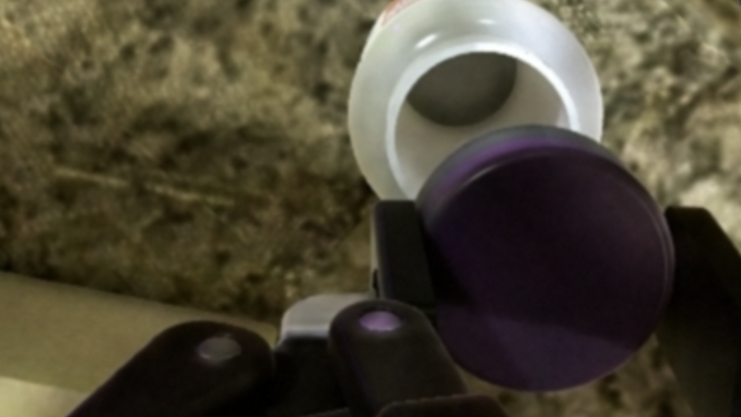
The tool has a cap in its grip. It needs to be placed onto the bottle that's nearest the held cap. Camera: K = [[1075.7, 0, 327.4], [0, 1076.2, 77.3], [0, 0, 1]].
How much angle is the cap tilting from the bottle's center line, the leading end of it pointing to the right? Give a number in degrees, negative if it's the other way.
-4.2
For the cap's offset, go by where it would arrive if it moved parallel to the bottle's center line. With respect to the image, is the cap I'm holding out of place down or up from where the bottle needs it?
down
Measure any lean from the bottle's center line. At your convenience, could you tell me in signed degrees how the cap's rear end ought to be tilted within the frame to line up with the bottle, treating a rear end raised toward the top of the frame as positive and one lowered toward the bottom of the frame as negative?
+5.1°
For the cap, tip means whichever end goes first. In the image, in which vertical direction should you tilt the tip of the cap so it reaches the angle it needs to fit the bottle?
Down
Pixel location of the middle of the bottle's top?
(482, 138)
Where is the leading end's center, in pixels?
(528, 242)
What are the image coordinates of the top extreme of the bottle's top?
(484, 41)
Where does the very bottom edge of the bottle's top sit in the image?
(480, 232)
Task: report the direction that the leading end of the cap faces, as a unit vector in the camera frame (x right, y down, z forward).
[0.00, -0.22, 0.98]
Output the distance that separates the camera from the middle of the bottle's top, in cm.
19.2 cm
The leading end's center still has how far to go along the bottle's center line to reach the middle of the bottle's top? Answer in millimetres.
Unclear when looking along the axis: about 15 to 36 mm. A side view would settle it.
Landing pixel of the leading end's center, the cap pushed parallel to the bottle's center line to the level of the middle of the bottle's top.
(516, 212)
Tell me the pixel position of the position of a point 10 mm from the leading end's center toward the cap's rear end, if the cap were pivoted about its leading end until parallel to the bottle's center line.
(535, 261)
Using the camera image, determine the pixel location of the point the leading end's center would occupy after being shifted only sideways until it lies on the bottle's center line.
(490, 160)
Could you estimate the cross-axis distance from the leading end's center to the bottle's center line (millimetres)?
14.7
